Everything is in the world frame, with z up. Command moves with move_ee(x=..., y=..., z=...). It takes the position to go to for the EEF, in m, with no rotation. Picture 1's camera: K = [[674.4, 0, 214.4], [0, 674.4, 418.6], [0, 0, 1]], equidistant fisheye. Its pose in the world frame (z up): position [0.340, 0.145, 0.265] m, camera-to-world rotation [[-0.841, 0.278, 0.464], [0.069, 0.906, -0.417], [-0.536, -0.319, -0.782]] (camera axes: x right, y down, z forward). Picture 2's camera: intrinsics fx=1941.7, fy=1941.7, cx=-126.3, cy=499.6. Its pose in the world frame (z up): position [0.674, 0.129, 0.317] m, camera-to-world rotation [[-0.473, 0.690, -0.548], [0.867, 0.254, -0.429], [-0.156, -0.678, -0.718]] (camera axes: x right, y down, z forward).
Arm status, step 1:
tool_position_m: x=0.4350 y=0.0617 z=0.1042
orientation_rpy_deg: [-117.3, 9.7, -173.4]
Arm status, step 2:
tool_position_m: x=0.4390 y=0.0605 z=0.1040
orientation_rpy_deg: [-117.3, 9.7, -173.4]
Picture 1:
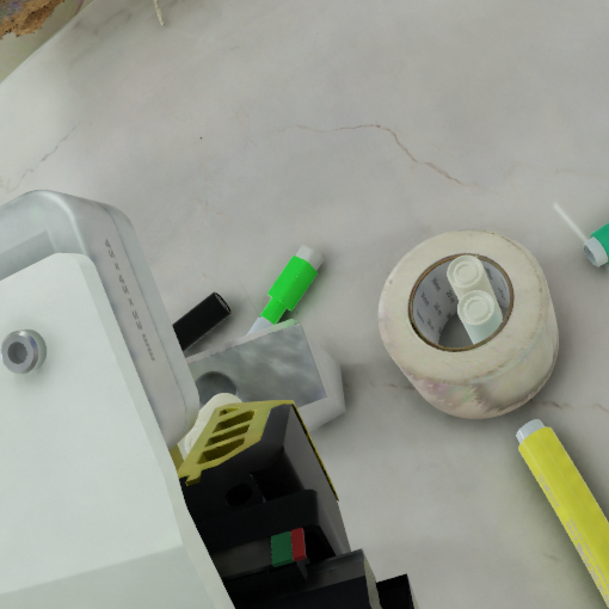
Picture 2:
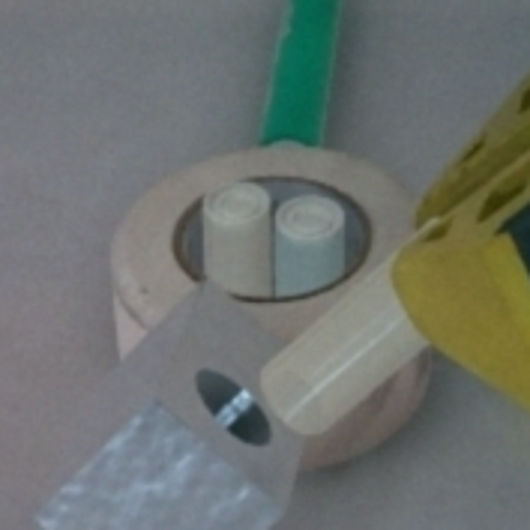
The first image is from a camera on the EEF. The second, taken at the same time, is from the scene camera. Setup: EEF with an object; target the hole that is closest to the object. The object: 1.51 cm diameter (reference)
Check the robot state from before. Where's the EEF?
x=0.4390 y=0.0605 z=0.1040

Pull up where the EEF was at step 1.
x=0.4350 y=0.0617 z=0.1042
